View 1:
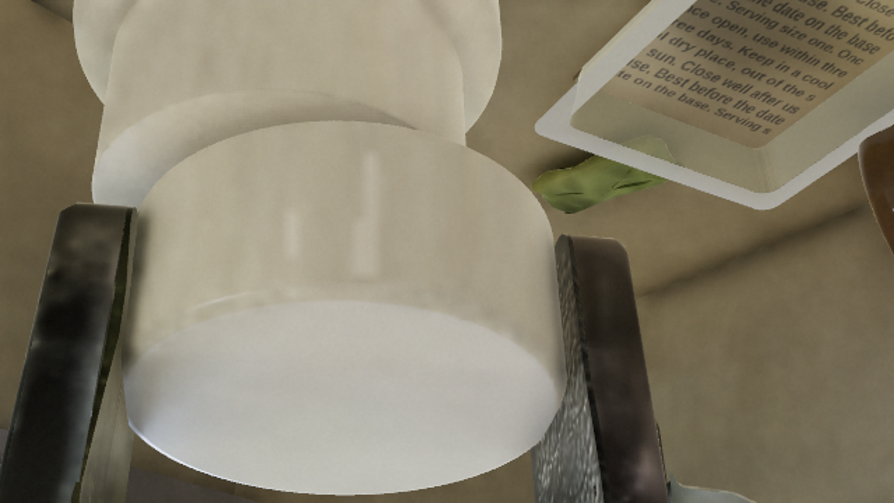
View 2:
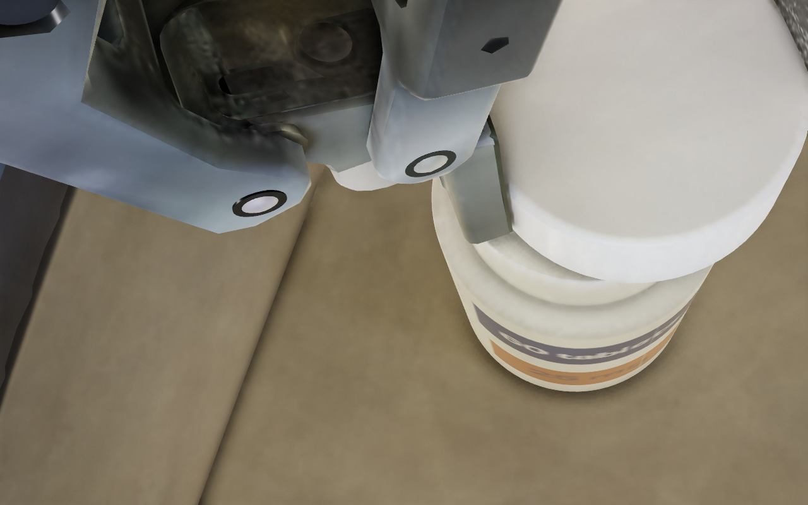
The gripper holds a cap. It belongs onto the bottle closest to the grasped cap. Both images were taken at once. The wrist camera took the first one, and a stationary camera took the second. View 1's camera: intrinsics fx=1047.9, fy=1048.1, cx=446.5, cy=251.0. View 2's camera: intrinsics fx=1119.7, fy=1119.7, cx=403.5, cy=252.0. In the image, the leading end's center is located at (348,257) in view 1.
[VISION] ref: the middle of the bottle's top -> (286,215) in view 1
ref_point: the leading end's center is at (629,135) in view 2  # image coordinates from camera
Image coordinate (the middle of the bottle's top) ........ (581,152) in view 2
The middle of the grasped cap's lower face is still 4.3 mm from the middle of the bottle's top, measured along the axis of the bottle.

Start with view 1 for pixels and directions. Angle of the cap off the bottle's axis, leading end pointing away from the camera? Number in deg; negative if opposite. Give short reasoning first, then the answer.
If it were straight, the cap would be seen about 58° from end-on
It's seen about 57° from end-on
Its tail end leans 58 - 57 = 1° toward the camera, so its leading end points away from the camera
Answer: +1
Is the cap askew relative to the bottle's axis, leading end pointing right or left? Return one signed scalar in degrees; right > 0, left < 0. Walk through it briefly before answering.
Leading end at (348,257)
10 mm back along its center line: (346,337)
If it were straight, that would be at (347,339)
The difference has a component of 0.8 px left
At about 9.58 px/mm, that's 0.8 / 9.58 = 0.1 mm
Its tail end leans asin(0.1 / 10) = 1° that way, so its leading end points right
Answer: +1
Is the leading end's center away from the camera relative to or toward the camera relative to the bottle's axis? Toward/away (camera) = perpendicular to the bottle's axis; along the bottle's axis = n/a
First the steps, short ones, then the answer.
View 1: leading end at (348,257), bottle at (286,215)
View 2: leading end at (629,135), bottle at (581,152)
Let g be the gap along the axis, d the offset away from view 1's camera, and s the offset to the right in view 1
s ≈ 6.9 mm
In view 1 it looks 4.3 mm out along the axis: 0.83 g + 0.56 d - 0.02 s = 4.3
In view 2 it looks 2.8 mm out along the axis: 0.34 g - 0.85 d + 0.4 s = 2.8
Solving: g = 4.2 mm, d = 1.6 mm
Answer: Away
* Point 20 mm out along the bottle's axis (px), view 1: (277,381)
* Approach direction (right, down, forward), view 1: [-0.04, -0.85, 0.53]
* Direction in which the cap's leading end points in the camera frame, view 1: [-0.03, -0.83, 0.56]
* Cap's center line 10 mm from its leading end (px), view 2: (632,108)
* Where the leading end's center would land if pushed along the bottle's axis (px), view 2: (628,145)
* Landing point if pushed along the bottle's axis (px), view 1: (348,225)
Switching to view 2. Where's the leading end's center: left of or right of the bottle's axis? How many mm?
6.9 mm right
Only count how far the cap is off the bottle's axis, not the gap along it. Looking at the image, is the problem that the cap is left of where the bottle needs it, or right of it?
It's right of it.
